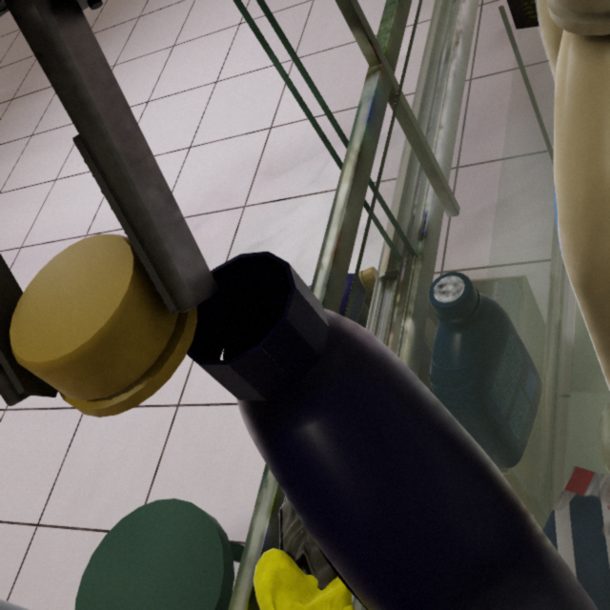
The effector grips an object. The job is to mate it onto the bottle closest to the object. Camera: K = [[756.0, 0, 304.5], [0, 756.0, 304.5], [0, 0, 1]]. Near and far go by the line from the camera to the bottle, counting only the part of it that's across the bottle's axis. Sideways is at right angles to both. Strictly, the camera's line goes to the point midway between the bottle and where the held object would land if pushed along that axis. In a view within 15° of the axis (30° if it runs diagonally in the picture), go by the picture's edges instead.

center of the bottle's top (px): [234, 305]
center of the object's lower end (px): [129, 343]
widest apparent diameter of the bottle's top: 136 px
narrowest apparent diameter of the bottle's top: 89 px
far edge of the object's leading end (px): [97, 309]
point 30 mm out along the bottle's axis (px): [174, 243]
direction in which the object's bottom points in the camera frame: [0.46, 0.55, 0.70]

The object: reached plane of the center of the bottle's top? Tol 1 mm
no
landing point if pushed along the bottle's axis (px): [153, 363]

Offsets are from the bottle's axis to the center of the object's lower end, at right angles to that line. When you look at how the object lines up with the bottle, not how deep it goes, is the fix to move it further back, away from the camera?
No

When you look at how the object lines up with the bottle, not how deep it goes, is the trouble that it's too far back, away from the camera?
Yes
